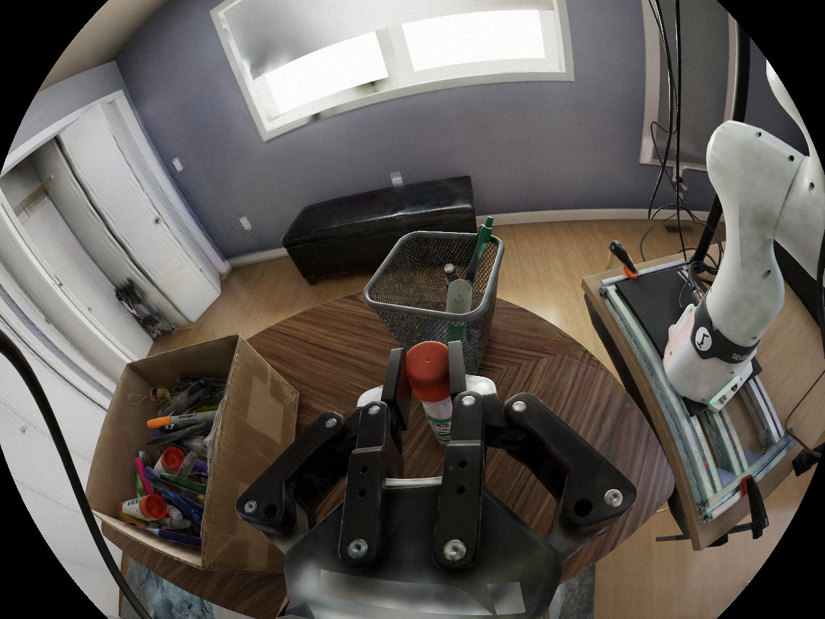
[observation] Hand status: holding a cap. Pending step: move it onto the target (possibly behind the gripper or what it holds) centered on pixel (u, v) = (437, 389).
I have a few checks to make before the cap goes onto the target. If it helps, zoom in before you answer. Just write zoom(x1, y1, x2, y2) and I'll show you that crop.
zoom(390, 350, 490, 450)
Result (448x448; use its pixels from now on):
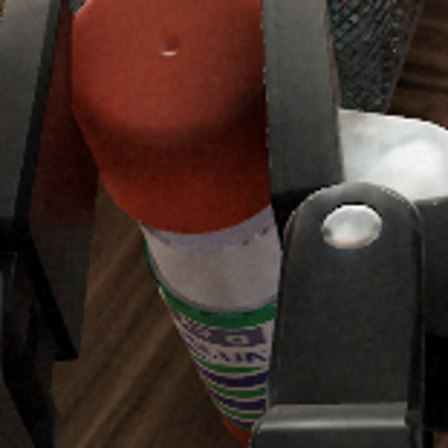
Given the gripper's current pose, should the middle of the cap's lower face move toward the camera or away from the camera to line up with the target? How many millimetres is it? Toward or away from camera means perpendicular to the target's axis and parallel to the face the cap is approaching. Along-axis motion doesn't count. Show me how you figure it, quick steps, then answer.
Lower end at [199, 140], target at [212, 176]
Gap along the axis ≈ 15.3 mm
Pushed straight on, it lands at [217, 194]
Its miss has a component of 18.6 px toward the camera
Scale that way ≈ 6.51 px/mm
Offset = 18.6 / 6.51 = 2.9 mm
Final answer: Away, 2.9 mm
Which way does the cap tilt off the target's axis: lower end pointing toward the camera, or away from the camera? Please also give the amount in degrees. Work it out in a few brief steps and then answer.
If it were straight, the cap would be seen about 30° from end-on
It's seen about 31° from end-on
Its rear end leans 31 - 30 = 1° away from the camera, so its lower end points toward the camera
Final answer: Toward, 1°
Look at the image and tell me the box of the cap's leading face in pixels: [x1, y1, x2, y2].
[96, 52, 304, 234]
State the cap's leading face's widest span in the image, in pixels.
211 px
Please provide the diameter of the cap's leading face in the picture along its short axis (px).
179 px
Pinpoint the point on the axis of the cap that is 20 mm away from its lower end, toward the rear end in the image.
[171, 53]
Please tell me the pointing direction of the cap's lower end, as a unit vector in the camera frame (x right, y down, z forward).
[0.21, 0.68, 0.70]
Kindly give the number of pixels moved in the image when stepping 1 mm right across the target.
7.5
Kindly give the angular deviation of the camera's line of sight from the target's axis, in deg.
29°
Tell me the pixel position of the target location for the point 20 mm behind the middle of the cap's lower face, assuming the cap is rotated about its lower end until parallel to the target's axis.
[171, 55]
